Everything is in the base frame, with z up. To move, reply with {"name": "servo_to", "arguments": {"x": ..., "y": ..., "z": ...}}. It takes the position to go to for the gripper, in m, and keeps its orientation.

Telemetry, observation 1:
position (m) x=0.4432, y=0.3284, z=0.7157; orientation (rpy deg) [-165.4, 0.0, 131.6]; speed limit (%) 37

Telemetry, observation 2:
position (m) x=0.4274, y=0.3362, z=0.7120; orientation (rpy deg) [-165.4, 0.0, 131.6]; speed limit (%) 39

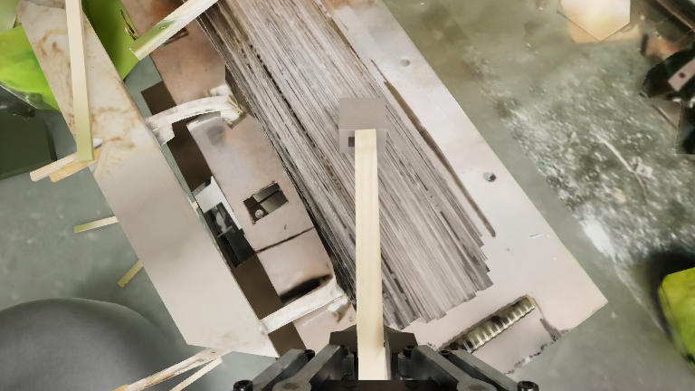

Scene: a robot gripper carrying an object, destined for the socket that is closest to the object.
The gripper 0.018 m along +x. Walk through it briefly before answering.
Now at x=0.4274, y=0.3362, z=0.7120
Move by x=0.0180, y=0.0000, z=0.0000
x: 0.4274 + 0.0180 = 0.4454
y: 0.3362 + 0.0000 = 0.3362
z: 0.7120 + 0.0000 = 0.7120
Answer: {"name": "servo_to", "arguments": {"x": 0.4454, "y": 0.3362, "z": 0.7120}}
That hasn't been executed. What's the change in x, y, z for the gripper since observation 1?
x=-0.0158, y=0.0078, z=-0.0037
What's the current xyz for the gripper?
x=0.4274, y=0.3362, z=0.7120
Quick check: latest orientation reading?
[-165.4, 0.0, 131.6]
